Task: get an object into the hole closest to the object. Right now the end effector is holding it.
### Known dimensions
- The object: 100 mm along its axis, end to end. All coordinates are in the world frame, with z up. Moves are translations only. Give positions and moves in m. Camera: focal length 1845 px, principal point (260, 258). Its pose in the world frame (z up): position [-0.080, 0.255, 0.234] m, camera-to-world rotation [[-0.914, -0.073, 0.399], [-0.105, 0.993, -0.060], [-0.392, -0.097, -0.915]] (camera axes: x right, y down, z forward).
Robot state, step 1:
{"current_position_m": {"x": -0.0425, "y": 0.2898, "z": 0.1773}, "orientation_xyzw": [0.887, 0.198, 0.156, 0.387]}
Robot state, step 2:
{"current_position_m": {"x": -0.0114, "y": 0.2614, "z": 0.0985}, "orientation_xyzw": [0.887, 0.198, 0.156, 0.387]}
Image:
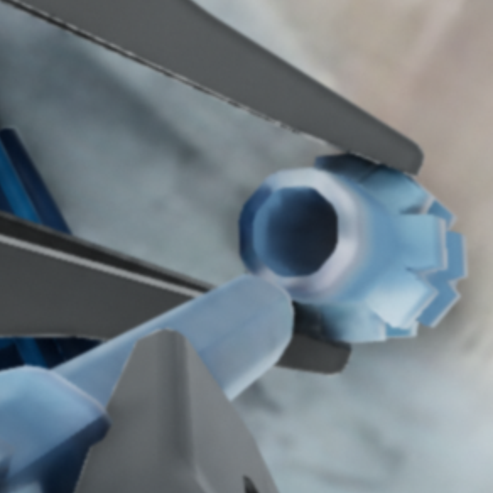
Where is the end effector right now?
{"x": -0.0114, "y": 0.2614, "z": 0.0985}
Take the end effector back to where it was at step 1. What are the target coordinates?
{"x": -0.0425, "y": 0.2898, "z": 0.1773}
